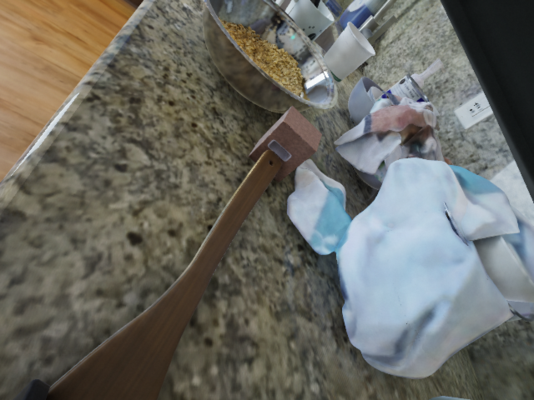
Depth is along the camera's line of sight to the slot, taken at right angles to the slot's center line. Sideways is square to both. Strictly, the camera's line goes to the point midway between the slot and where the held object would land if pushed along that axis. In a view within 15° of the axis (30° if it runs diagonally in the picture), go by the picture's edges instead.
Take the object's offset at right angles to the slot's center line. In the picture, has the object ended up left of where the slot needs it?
Yes
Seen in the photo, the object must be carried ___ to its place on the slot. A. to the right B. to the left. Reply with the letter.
A
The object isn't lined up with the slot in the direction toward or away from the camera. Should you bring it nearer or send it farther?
Nearer
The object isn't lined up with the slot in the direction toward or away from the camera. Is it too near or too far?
Too far
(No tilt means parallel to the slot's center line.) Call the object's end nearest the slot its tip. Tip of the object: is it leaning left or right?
Right.
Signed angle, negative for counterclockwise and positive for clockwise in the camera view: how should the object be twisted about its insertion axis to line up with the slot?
-8.1°
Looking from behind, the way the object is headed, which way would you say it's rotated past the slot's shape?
Clockwise.
